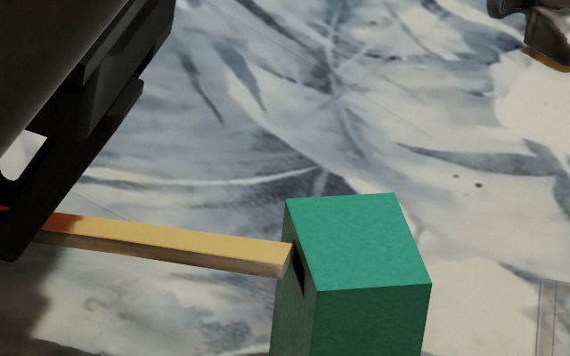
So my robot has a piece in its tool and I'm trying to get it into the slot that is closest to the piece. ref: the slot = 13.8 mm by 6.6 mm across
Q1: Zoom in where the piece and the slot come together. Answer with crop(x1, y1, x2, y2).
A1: crop(150, 140, 330, 320)
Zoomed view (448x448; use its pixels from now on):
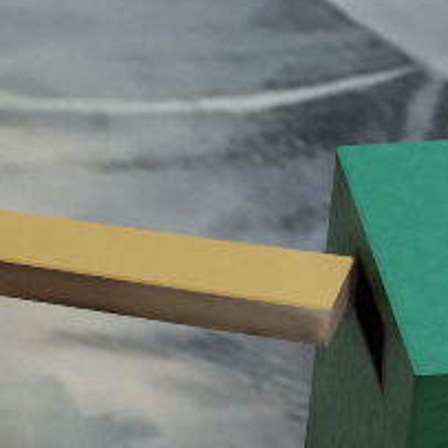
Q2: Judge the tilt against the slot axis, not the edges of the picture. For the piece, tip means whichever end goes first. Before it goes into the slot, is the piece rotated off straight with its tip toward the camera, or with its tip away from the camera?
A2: It's rotated with its tip toward the camera.
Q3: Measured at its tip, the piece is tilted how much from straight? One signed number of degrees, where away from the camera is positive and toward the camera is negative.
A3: -27°
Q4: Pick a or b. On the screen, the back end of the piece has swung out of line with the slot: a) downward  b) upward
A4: b
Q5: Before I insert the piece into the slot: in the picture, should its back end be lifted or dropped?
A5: Dropped
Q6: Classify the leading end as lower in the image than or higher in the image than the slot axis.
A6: Higher
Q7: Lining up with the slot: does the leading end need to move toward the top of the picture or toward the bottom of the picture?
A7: Down
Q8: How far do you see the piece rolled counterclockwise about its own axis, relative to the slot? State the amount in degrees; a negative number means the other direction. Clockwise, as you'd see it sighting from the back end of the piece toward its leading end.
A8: 3
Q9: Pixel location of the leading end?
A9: (341, 301)
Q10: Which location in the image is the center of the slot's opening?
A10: (370, 321)
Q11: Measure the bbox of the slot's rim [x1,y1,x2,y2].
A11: [354, 262, 383, 386]
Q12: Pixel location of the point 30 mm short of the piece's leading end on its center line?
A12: (74, 264)
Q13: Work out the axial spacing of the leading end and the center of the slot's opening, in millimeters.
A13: 3.1 mm
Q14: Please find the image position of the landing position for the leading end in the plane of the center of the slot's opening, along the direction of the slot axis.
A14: (369, 299)
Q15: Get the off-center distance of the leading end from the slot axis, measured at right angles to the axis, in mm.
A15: 2.3 mm
